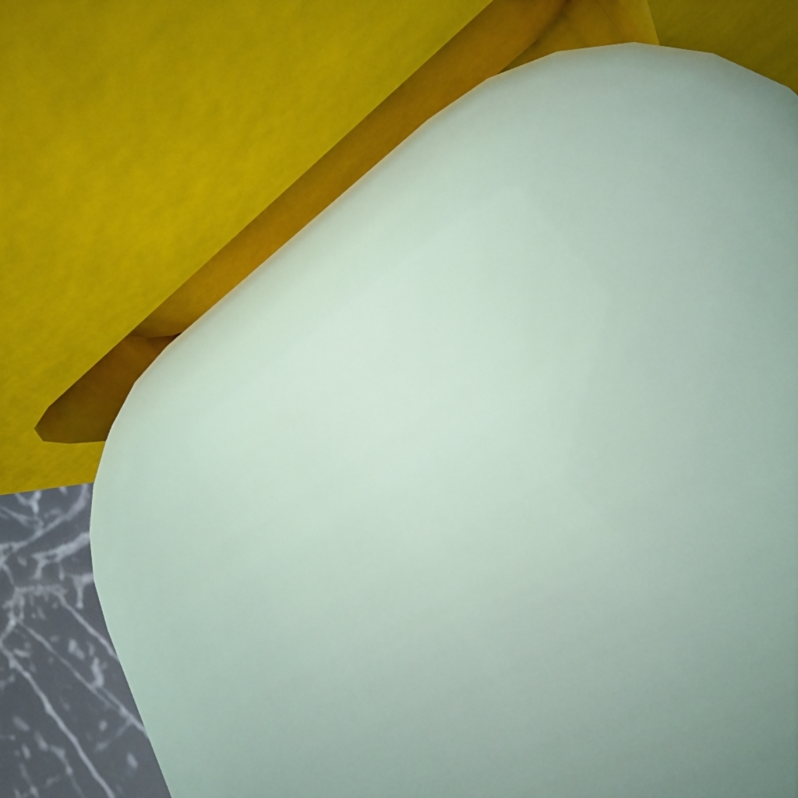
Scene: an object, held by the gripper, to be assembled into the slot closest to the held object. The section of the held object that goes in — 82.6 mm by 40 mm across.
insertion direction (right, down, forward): [-0.47, -0.85, 0.23]

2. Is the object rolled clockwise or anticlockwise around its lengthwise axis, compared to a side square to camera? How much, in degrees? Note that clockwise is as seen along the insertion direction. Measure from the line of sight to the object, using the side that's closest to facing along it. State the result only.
21° anticlockwise
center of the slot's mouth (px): (346, 267)
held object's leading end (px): (360, 262)

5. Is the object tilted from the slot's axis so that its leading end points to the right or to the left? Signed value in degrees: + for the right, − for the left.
1
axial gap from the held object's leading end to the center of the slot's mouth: 2.3 mm
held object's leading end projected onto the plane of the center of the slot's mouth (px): (352, 246)
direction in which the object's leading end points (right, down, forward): [-0.46, -0.85, 0.25]

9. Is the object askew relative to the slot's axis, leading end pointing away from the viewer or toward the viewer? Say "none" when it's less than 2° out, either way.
none

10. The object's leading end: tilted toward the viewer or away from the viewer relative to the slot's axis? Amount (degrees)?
1° away
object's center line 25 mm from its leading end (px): (463, 448)

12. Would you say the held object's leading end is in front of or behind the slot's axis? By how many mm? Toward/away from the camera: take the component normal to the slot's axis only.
4.4 mm in front

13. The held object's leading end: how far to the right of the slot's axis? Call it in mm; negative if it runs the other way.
1.8

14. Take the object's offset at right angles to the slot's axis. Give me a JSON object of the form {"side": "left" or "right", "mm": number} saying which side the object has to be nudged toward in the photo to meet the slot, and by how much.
{"side": "left", "mm": 1.8}
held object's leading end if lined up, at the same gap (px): (355, 282)
